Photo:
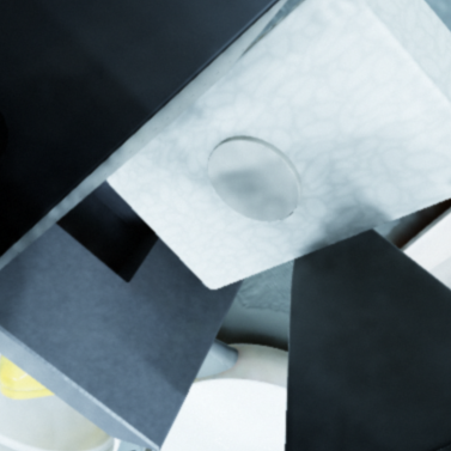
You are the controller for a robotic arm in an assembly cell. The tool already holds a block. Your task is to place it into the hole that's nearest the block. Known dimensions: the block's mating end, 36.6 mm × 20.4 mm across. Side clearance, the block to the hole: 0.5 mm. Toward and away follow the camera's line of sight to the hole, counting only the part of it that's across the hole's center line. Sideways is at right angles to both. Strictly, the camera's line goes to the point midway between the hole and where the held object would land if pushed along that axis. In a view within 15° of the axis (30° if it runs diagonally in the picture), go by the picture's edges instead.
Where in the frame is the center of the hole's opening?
[101, 213]
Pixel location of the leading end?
[179, 208]
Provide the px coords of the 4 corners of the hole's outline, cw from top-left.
[75, 147], [166, 227], [128, 283], [26, 198]
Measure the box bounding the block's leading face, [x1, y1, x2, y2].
[102, 132, 246, 292]
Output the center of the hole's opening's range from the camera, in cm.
14.8 cm
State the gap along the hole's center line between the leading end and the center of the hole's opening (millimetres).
33.4 mm
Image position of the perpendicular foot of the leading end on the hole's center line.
[151, 181]
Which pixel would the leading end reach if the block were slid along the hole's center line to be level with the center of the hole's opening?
[125, 235]
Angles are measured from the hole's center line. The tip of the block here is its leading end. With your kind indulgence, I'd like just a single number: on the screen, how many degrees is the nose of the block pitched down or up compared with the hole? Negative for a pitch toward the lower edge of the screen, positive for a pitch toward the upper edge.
-3.4°
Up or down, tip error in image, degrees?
Down 3.4°
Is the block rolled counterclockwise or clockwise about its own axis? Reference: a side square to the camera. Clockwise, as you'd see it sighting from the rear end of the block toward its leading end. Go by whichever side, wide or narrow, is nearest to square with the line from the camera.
Counterclockwise
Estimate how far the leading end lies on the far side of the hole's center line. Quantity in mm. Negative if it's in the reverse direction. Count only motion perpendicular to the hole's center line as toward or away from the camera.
3.4
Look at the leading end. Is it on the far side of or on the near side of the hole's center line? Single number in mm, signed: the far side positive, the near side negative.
3.4
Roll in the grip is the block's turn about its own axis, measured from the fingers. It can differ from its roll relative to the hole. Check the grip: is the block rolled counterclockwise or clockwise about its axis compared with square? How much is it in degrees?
Clockwise, 5.5°
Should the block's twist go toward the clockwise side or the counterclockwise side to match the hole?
counterclockwise
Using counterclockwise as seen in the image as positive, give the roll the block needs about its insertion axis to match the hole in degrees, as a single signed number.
6.8
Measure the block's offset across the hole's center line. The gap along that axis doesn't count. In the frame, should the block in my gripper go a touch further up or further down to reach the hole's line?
up
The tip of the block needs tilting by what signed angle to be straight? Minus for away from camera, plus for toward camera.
-5.9°
